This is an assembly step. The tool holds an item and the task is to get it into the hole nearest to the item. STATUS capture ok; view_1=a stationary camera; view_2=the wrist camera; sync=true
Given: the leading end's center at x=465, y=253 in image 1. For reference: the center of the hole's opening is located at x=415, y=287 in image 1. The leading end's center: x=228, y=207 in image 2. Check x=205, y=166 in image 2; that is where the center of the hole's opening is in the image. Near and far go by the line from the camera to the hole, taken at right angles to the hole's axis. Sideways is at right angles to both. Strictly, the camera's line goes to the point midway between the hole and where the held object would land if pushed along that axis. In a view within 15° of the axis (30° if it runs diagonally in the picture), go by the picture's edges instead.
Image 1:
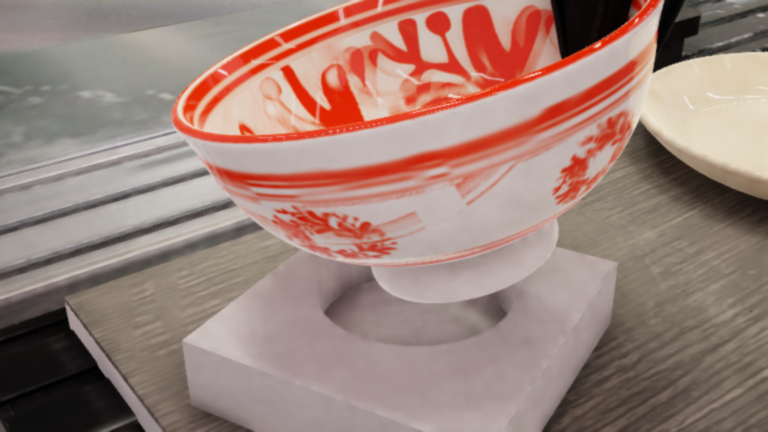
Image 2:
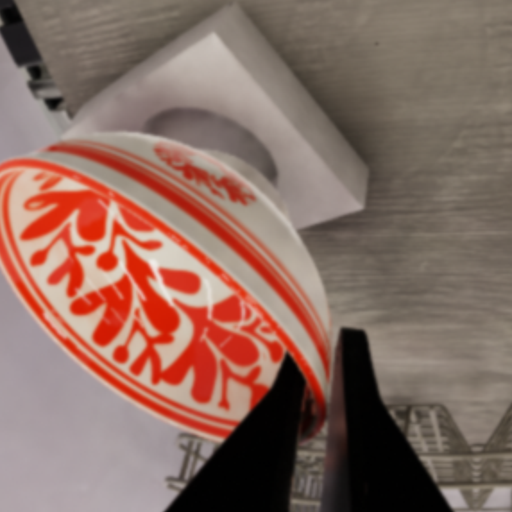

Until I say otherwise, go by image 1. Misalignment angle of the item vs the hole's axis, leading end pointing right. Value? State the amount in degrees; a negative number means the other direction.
15
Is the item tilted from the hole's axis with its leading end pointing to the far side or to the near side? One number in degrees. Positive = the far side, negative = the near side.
-2
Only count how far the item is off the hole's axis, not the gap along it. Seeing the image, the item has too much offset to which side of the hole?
The right
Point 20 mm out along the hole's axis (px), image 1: x=415, y=221
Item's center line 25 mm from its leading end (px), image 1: x=443, y=168
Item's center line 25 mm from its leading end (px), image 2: x=191, y=255
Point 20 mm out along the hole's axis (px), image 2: x=187, y=208
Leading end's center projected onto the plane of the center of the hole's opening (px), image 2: x=237, y=183
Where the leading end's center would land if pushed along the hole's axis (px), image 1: x=464, y=290
